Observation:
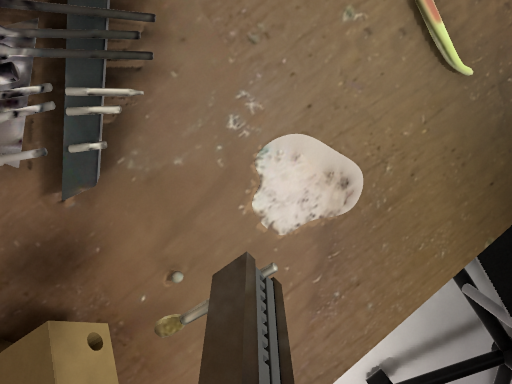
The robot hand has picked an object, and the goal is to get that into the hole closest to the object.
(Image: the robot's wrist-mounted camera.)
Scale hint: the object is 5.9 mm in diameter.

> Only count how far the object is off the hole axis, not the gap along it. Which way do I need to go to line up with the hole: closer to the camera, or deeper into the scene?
Deeper into the scene.
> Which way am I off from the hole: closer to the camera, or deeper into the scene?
Closer to the camera.
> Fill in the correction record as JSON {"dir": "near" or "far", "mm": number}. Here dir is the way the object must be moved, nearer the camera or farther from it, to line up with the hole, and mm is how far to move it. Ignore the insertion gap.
{"dir": "far", "mm": 8.9}
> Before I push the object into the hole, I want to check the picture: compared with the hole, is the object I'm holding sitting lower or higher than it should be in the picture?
lower
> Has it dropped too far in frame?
Yes
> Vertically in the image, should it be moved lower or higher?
Higher
